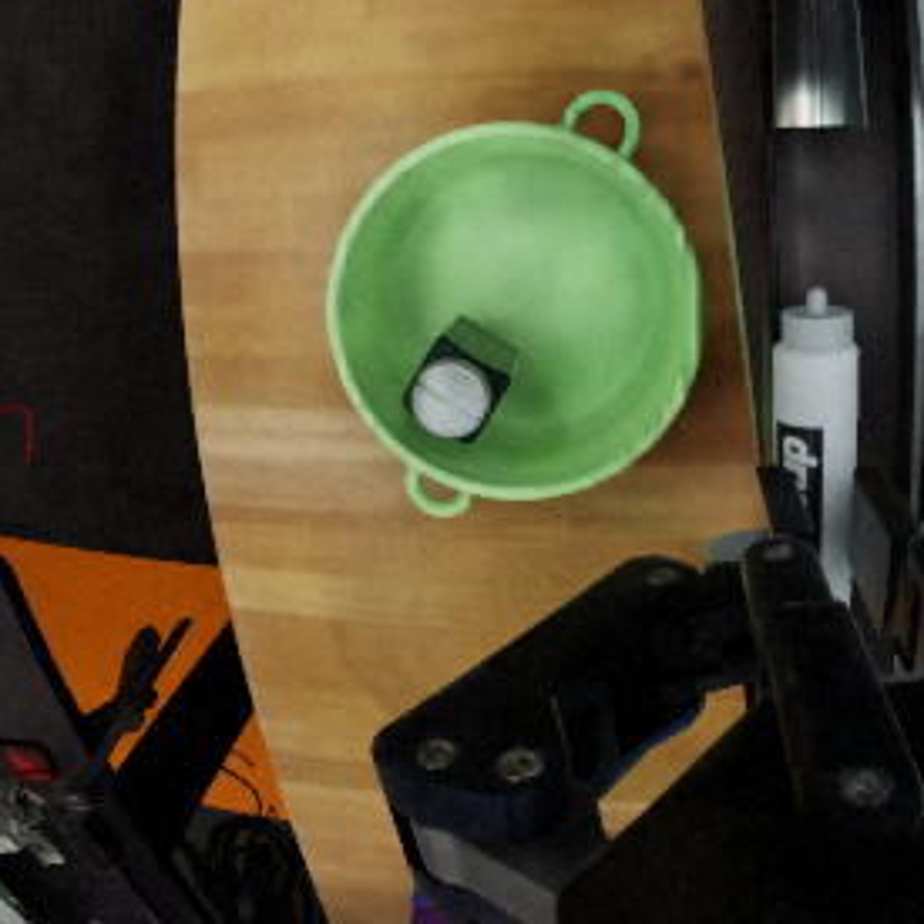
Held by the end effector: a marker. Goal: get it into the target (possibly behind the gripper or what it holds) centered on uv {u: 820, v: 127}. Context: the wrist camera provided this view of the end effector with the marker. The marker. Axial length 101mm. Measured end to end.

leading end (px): (816,287)
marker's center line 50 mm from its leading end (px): (815,514)
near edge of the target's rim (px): (820,125)
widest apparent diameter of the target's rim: 79 px
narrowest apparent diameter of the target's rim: 4 px
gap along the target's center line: 32.0 mm
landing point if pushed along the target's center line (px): (812,127)
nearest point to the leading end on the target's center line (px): (824,287)
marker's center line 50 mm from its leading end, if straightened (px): (815,515)
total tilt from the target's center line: 1°
